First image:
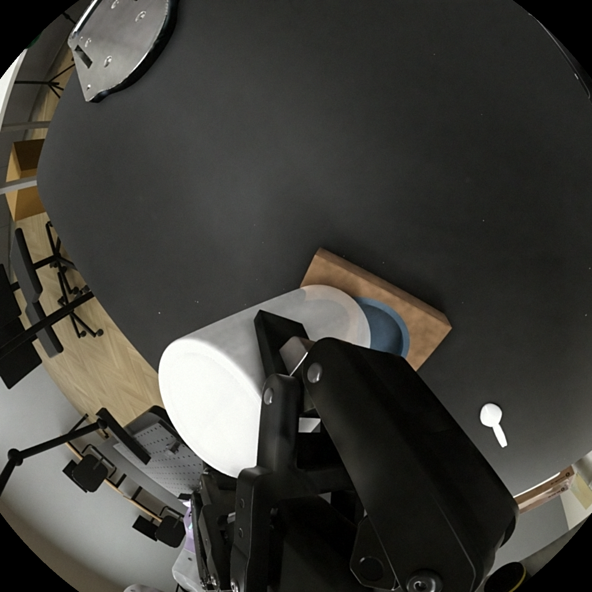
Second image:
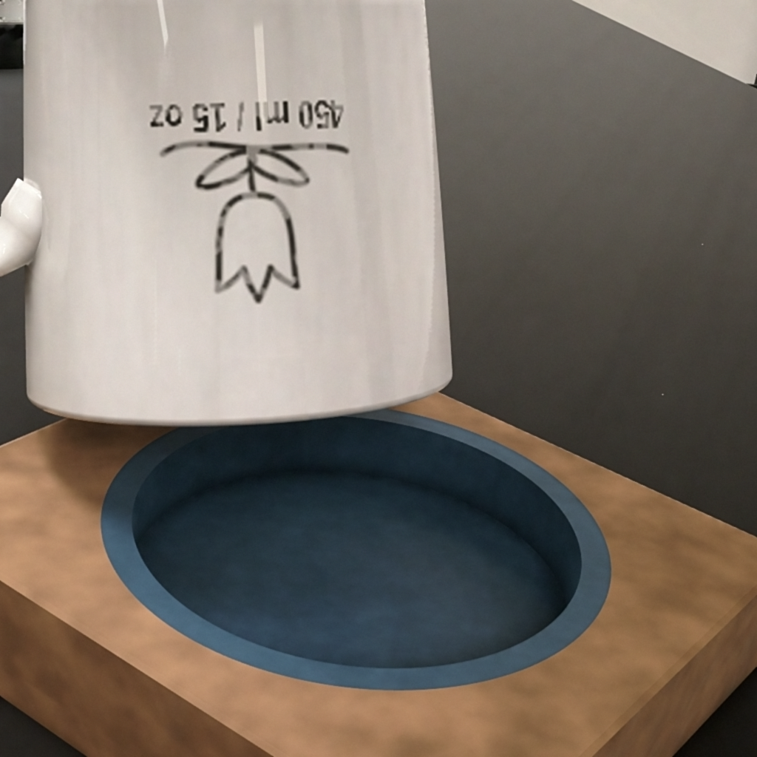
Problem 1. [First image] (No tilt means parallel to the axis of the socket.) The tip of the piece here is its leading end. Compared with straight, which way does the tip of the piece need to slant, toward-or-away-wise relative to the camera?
Toward the camera
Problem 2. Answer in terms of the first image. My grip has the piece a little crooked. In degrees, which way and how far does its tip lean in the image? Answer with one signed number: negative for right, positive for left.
-13°
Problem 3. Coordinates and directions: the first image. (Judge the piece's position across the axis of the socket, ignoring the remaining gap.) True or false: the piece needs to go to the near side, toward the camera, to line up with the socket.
False
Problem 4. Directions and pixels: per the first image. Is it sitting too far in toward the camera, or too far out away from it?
Too far in toward the camera
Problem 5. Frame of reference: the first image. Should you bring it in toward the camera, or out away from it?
Out away from it
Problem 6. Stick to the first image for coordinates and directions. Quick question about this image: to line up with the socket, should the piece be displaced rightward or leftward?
It should be displaced rightward.
